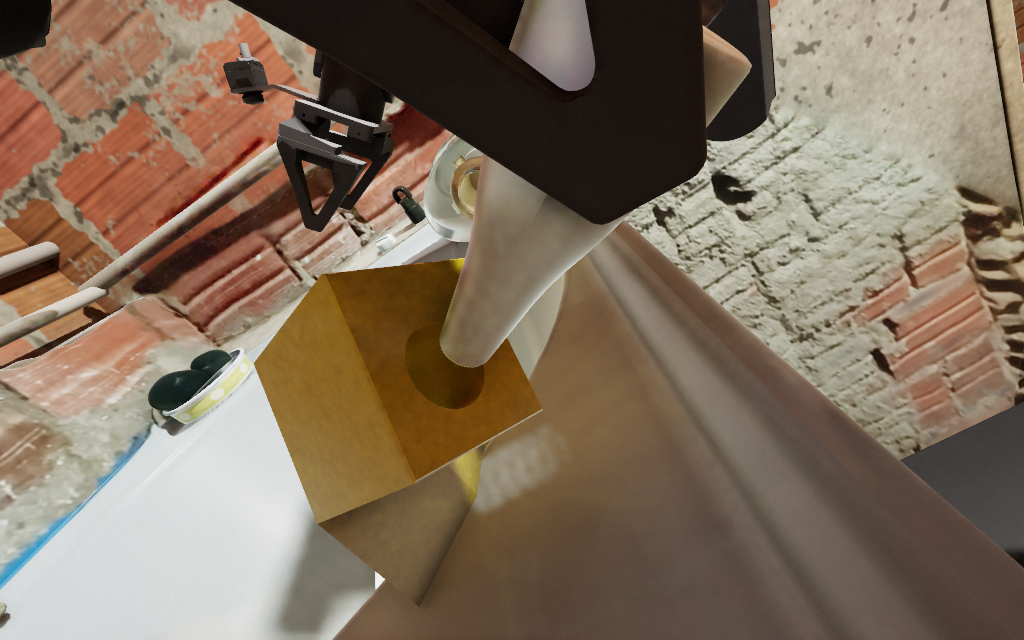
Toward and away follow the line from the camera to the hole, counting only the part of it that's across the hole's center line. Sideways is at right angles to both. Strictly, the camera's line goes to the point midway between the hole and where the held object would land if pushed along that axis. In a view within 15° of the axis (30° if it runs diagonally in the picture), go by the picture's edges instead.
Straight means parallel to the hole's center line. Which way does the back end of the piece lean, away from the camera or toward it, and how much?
Toward the camera, 3 degrees.
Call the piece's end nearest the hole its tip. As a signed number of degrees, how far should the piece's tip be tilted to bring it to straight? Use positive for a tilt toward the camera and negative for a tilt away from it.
+3°
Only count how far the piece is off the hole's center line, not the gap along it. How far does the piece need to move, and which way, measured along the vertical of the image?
0.9 mm toward the bottom
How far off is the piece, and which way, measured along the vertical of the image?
0.9 mm toward the top
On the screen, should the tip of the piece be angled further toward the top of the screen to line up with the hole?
Yes
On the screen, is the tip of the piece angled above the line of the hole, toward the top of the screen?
No
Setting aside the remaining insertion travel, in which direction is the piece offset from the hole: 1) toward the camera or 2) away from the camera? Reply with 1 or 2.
2
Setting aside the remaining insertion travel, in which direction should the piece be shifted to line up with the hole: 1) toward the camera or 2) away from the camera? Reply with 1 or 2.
1
